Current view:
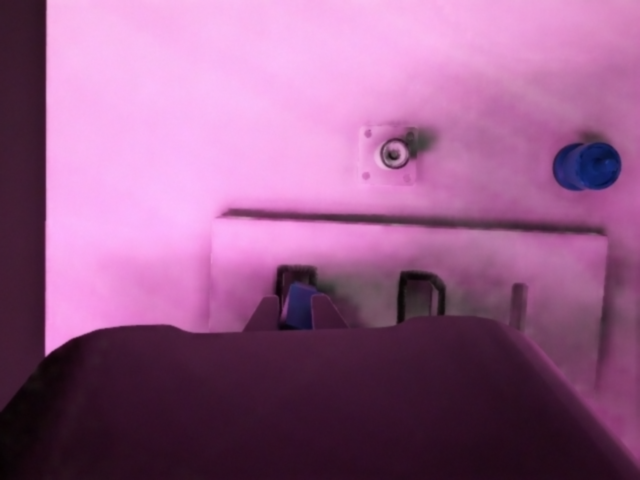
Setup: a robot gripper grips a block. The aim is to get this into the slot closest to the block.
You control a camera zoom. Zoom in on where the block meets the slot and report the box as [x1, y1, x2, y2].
[230, 250, 380, 400]
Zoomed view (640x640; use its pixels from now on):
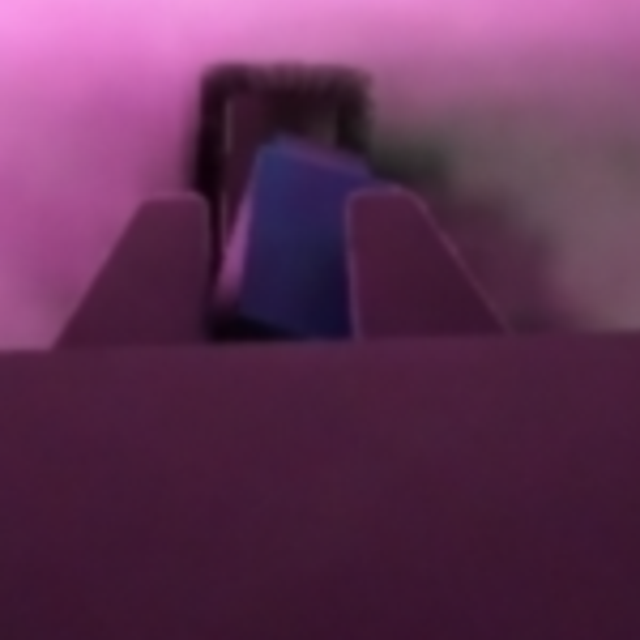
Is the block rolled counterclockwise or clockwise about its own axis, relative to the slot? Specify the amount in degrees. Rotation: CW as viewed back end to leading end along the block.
Clockwise, 15°
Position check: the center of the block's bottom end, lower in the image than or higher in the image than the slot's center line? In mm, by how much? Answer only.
Lower, 2 mm
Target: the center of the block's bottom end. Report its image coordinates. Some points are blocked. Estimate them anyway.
(281, 268)
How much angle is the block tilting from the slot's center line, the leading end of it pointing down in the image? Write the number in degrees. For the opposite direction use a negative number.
-6
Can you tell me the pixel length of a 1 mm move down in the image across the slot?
14.4
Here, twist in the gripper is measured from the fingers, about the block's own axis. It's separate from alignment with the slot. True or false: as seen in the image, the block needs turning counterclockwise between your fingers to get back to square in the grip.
True
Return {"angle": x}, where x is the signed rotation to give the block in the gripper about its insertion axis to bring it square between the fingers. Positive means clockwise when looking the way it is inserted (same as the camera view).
{"angle": -19}
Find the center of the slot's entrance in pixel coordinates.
(276, 236)
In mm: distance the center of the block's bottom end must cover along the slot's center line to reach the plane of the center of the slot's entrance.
Unclear from nearly end-on: probably 0 to 11 mm. A look from the side would help.
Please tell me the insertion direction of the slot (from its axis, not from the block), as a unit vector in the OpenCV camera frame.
[-0.03, -0.10, 0.99]
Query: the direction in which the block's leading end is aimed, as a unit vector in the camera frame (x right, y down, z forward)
[-0.04, -0.20, 0.98]
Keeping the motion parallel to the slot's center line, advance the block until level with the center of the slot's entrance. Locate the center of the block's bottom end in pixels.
(281, 262)
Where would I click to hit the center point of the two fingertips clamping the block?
(270, 257)
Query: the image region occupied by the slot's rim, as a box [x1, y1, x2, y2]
[215, 93, 338, 378]
